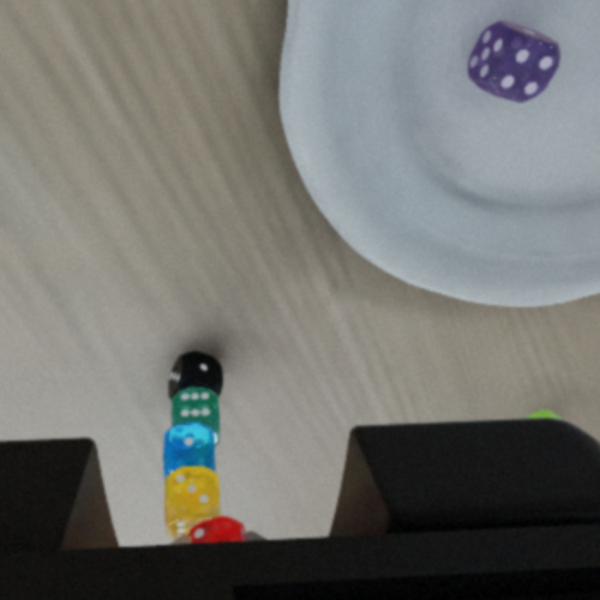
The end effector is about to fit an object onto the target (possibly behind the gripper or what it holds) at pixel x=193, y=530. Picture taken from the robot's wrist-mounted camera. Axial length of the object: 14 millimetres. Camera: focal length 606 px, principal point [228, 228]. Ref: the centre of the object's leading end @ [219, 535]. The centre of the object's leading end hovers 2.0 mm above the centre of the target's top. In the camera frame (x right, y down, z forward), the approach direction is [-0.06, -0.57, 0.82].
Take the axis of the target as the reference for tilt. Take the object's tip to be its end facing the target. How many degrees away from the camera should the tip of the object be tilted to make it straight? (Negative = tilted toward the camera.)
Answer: -12°
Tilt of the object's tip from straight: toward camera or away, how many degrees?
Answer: Away, 12°
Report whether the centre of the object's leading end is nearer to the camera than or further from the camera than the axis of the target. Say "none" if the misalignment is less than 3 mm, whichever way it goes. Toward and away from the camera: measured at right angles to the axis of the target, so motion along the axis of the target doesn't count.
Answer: none
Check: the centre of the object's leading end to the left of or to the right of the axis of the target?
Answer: Right
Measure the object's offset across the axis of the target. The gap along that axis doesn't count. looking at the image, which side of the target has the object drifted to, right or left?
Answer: right
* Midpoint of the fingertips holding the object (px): [214, 549]
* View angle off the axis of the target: 61 degrees
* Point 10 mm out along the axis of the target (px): [193, 571]
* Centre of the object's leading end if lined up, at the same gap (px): [193, 538]
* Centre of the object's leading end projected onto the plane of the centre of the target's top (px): [218, 527]
